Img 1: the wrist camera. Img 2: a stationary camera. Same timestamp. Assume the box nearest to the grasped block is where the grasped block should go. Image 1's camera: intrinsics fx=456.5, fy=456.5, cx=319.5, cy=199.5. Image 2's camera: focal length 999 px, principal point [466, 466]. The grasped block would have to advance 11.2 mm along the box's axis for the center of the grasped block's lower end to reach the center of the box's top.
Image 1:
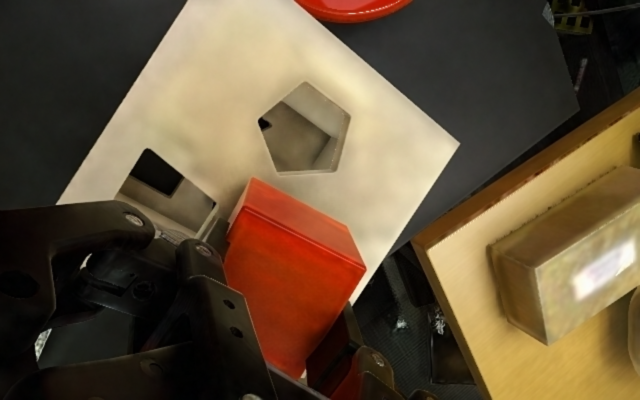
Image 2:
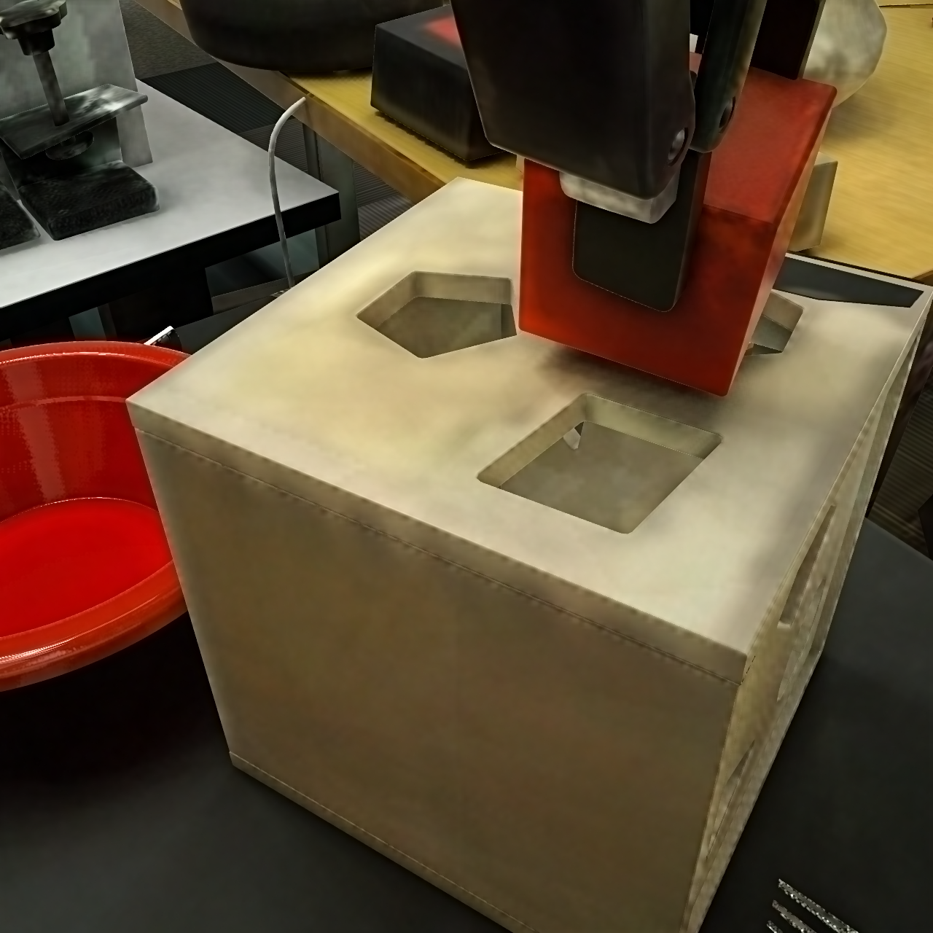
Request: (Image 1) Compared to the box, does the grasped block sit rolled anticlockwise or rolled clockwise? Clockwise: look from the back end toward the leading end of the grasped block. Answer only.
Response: Anticlockwise
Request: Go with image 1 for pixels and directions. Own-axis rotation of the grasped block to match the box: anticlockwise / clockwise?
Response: Clockwise
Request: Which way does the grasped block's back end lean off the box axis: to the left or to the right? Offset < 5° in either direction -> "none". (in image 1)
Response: Left
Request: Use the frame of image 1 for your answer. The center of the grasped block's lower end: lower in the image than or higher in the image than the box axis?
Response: Lower
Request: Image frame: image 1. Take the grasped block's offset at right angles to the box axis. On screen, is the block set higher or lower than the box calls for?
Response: lower
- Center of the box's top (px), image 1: [271, 194]
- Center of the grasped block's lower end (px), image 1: [274, 249]
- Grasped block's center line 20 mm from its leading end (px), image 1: [273, 267]
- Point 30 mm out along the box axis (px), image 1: [290, 213]
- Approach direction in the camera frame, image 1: [-0.34, -0.25, 0.91]
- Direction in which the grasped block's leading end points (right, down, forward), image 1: [-0.08, -0.25, 0.97]
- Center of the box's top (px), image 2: [556, 338]
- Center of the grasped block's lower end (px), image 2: [653, 295]
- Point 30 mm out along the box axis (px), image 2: [562, 219]
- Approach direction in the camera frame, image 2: [0.02, 0.77, 0.63]
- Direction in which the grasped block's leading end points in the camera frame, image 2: [0.02, 0.58, 0.81]
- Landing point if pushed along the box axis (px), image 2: [648, 338]
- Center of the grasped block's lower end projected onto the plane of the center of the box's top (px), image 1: [268, 240]
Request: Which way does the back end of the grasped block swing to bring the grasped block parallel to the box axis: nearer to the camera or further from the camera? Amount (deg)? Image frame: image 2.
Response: 15° further
